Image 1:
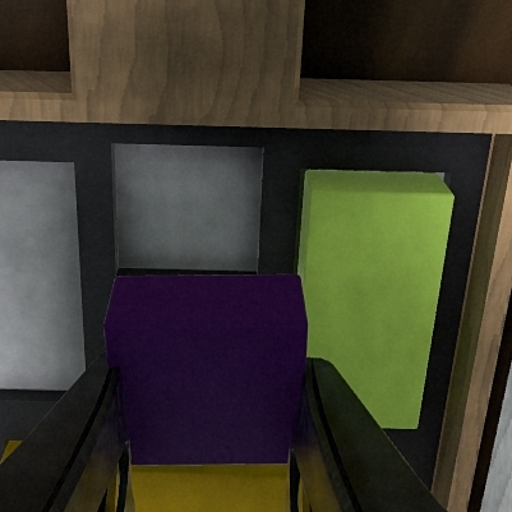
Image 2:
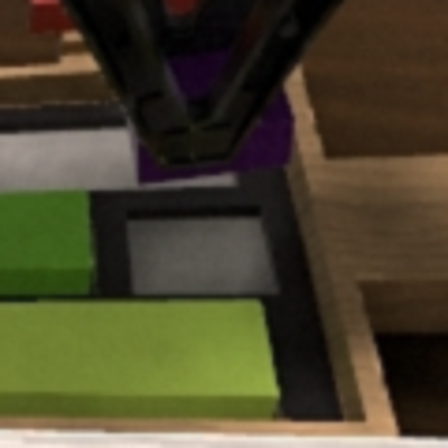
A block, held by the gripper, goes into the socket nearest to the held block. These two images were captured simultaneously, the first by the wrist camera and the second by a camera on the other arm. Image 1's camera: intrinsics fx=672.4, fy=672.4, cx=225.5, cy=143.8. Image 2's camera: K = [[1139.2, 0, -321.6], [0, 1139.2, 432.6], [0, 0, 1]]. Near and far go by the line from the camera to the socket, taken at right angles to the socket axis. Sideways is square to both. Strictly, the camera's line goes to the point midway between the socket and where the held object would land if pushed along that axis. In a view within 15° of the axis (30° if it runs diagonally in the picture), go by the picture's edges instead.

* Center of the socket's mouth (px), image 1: [187, 214]
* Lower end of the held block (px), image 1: [209, 344]
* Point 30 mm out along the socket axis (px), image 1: [175, 297]
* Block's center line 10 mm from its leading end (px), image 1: [208, 394]
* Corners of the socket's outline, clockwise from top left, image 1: [110, 142], [264, 147], [258, 280], [115, 276]
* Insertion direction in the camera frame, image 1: [0.01, -0.34, 0.94]
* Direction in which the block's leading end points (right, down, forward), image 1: [0.00, -0.44, 0.90]
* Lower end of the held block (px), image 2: [202, 135]
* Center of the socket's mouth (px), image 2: [199, 248]
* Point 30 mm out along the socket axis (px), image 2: [221, 138]
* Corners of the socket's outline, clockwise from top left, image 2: [125, 208], [262, 204], [280, 293], [132, 295]
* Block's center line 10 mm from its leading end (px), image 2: [204, 93]
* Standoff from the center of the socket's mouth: 35 mm
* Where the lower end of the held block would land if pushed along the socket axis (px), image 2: [178, 266]
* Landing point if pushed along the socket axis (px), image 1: [215, 236]

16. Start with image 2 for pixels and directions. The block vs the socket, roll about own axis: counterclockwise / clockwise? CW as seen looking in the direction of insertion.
Counterclockwise

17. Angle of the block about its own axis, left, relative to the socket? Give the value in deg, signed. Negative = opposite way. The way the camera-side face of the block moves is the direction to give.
-2

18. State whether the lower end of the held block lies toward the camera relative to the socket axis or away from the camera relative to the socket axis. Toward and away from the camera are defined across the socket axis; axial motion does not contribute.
Toward

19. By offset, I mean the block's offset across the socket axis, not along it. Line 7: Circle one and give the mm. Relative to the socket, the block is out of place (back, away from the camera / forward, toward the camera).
Forward, toward the camera, 7 mm

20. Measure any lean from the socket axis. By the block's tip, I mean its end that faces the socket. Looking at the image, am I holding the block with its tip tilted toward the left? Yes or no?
No

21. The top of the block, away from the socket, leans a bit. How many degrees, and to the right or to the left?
6° to the left
